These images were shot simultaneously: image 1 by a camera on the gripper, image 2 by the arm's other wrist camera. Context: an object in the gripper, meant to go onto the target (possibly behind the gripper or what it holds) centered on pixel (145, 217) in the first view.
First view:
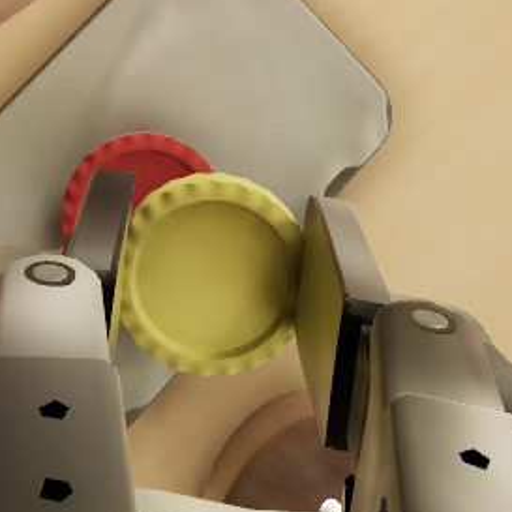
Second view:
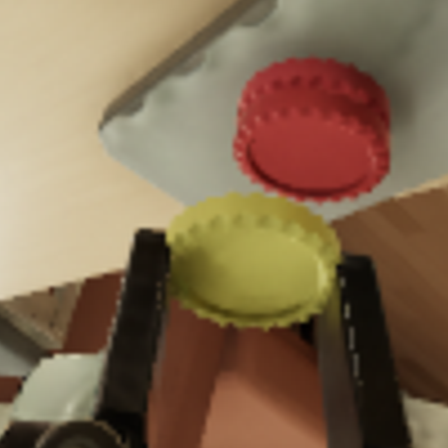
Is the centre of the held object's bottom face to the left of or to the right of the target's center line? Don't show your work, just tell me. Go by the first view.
Right
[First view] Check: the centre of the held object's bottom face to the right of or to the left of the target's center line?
Right
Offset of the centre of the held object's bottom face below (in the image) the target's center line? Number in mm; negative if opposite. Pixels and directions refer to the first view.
4
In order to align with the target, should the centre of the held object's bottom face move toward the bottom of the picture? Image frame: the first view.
No
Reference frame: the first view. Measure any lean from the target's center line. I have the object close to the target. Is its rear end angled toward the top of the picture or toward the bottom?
Bottom
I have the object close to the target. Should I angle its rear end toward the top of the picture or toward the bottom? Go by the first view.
Top
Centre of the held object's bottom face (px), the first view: (211, 267)
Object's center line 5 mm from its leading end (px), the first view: (212, 278)
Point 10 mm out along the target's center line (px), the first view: (149, 226)
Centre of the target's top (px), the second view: (309, 161)
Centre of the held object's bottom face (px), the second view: (249, 250)
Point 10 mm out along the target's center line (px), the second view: (305, 201)
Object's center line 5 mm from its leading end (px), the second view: (249, 273)
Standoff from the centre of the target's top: 25 mm
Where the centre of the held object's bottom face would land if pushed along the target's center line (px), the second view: (266, 143)
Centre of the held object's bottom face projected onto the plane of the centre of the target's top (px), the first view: (191, 240)
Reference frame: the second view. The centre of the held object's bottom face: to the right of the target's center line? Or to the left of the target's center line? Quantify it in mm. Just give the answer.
Left, 9 mm
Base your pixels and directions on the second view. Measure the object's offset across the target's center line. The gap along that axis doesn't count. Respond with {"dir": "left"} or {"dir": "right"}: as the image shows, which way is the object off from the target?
{"dir": "left"}
